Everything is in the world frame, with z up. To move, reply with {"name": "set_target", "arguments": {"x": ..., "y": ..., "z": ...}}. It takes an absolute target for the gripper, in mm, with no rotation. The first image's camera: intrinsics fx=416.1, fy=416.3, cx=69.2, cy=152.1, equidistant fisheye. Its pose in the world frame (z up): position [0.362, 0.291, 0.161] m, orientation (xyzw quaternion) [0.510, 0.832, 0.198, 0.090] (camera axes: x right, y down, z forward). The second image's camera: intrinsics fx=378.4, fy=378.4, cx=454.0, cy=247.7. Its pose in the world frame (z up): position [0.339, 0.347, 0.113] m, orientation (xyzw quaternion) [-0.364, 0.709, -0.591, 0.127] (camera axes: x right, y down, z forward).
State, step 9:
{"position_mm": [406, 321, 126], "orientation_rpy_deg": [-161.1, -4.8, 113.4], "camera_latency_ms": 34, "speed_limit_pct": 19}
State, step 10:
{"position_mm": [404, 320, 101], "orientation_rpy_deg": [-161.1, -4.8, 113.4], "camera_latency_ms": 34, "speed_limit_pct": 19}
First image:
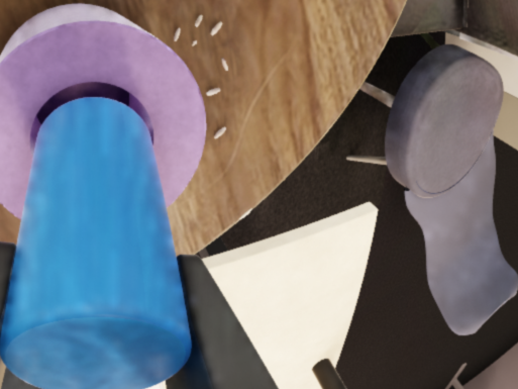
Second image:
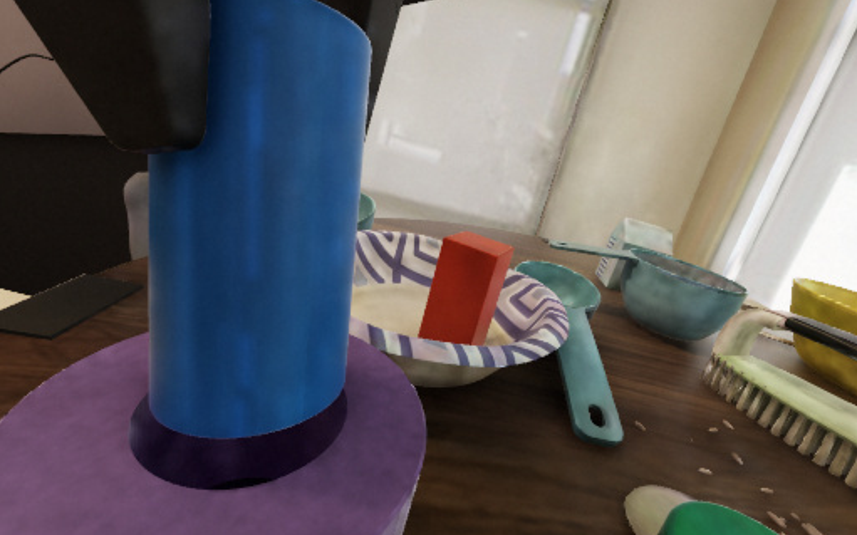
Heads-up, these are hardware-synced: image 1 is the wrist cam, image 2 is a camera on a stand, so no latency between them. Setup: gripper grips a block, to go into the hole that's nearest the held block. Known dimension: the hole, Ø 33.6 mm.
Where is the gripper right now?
[404, 320, 101]
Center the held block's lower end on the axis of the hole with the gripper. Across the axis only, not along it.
{"name": "set_target", "arguments": {"x": 404, "y": 320, "z": 101}}
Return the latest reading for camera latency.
34 ms
